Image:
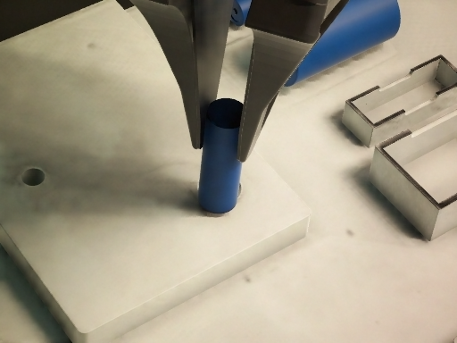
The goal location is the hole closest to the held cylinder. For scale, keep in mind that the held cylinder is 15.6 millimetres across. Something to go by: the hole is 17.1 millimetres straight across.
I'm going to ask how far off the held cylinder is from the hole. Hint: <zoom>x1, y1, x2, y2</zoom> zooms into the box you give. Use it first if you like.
<zoom>120, 70, 320, 270</zoom>
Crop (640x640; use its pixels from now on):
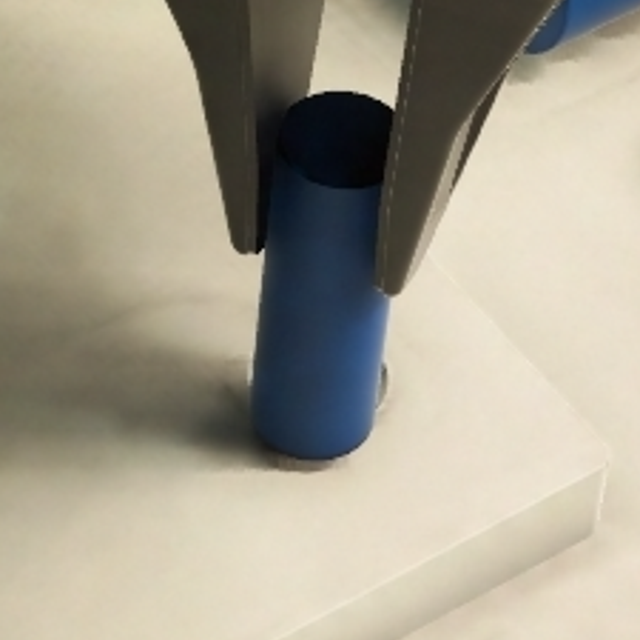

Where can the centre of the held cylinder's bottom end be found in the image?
(311, 414)

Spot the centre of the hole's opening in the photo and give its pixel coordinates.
(318, 376)

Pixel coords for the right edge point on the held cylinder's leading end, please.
(374, 420)

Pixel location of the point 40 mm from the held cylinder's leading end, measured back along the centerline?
(337, 191)

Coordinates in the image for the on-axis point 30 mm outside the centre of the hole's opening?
(331, 212)

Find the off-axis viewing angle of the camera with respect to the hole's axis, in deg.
40.5°

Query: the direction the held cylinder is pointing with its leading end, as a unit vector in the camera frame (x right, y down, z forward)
[-0.08, 0.66, 0.75]

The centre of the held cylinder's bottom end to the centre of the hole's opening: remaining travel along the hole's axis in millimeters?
1.6 mm

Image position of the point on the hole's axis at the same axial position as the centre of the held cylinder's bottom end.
(318, 367)

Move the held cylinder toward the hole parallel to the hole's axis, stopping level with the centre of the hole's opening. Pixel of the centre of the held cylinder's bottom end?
(311, 422)

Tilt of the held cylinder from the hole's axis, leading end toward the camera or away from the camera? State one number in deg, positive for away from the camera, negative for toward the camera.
-0.4

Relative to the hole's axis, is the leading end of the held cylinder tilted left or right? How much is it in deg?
left, 1.4°

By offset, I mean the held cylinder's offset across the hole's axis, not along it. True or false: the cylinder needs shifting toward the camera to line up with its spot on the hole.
False

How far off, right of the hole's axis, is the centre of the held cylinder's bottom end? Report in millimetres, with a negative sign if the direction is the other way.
-0.4
